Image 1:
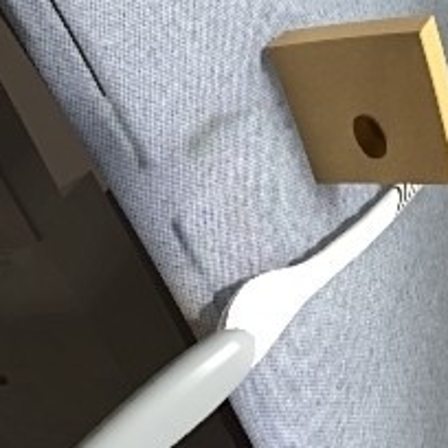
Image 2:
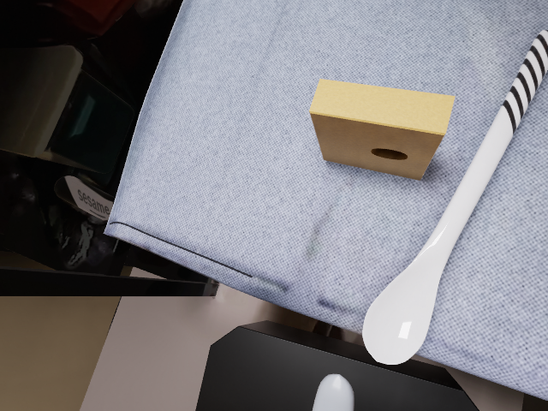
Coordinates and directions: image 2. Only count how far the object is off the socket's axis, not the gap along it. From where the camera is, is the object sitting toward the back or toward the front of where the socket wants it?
front
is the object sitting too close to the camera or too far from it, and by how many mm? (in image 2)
too close to the camera, 1.6 mm
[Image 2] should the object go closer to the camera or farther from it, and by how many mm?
farther from the camera, 1.6 mm
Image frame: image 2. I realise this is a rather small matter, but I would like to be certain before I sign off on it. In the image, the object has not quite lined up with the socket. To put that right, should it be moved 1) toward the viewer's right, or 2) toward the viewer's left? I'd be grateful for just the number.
2
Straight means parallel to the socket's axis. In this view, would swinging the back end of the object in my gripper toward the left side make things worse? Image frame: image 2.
No
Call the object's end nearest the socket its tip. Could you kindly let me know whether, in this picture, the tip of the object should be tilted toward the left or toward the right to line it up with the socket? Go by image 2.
The tip should be tilted toward the right.
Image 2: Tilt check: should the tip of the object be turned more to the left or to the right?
right
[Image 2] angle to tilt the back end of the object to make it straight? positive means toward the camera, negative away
+24.1°
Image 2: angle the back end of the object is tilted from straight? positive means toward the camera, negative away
-24.1°
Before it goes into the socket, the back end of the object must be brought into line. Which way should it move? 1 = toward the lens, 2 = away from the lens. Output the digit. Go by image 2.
1
